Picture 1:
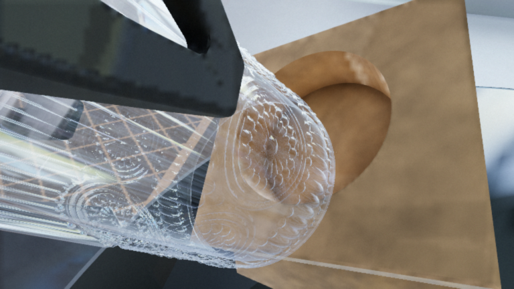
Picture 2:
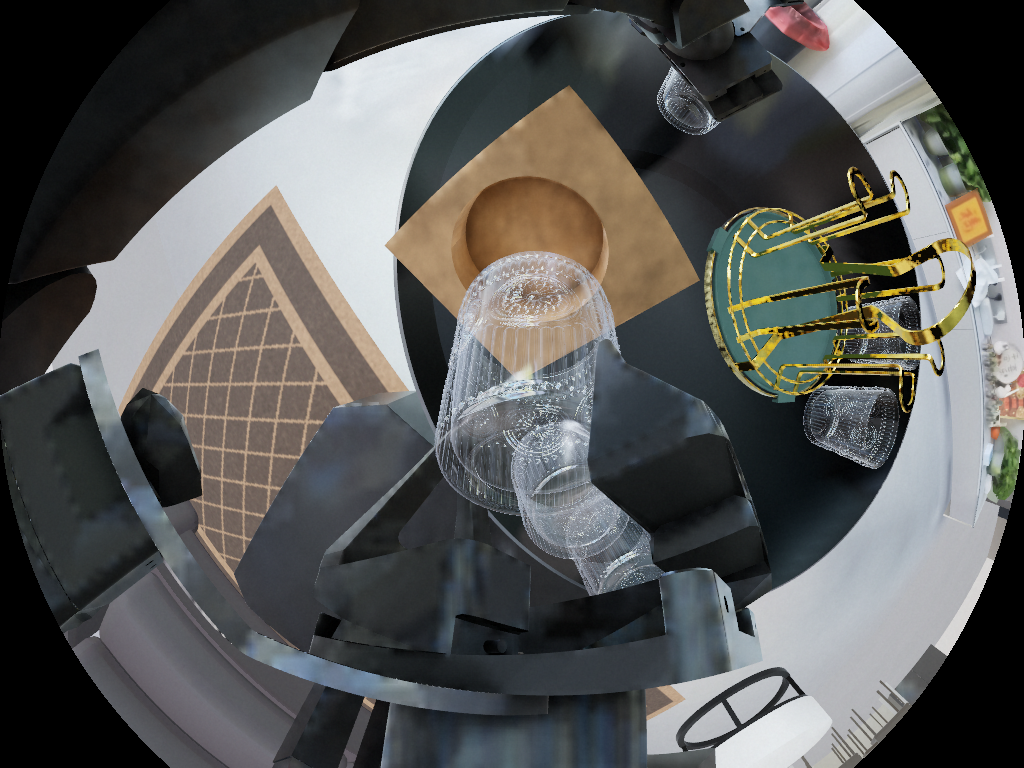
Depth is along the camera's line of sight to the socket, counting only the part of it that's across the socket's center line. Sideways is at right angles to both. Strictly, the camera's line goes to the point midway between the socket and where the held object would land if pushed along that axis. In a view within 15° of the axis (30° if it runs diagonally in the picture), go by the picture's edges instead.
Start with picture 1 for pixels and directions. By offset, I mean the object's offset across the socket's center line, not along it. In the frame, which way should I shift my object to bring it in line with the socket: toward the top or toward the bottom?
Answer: top
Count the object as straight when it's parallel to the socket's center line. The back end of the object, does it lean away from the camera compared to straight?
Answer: No
